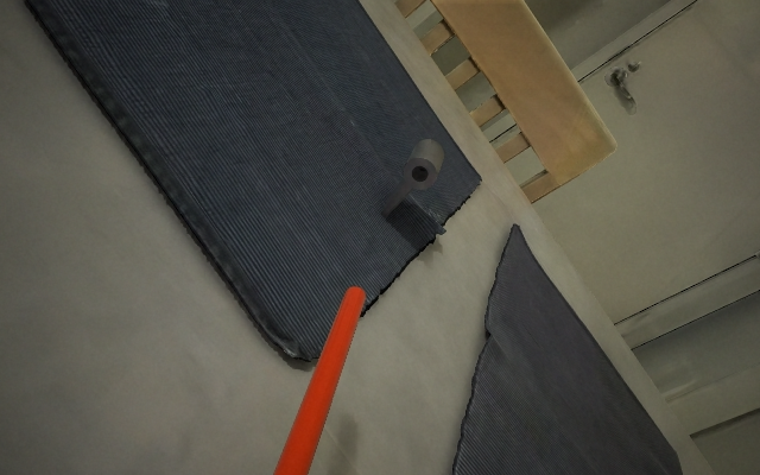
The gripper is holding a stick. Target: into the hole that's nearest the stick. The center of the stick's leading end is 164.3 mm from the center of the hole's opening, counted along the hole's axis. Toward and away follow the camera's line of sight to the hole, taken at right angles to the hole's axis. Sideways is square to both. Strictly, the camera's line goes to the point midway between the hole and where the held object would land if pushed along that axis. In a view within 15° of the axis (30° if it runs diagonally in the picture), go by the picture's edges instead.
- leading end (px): x=355, y=295
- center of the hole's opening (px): x=419, y=174
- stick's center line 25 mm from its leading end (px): x=342, y=330
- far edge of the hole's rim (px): x=416, y=181
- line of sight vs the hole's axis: 21 degrees
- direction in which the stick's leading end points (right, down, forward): [0.14, -0.40, 0.90]
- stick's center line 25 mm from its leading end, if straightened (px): x=338, y=331
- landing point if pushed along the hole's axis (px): x=419, y=160
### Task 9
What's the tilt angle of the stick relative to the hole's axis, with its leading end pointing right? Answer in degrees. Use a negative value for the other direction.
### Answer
-3
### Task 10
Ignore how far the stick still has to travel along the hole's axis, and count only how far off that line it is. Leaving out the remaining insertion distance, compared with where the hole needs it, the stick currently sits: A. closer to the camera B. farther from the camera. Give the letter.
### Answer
A
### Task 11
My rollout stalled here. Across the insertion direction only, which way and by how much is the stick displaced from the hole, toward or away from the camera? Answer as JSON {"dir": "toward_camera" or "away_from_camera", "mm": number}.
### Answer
{"dir": "toward_camera", "mm": 8}
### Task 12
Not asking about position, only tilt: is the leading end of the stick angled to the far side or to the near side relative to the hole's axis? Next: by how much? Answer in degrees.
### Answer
3 degrees to the far side
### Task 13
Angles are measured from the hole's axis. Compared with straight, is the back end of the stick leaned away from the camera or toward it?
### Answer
Toward the camera
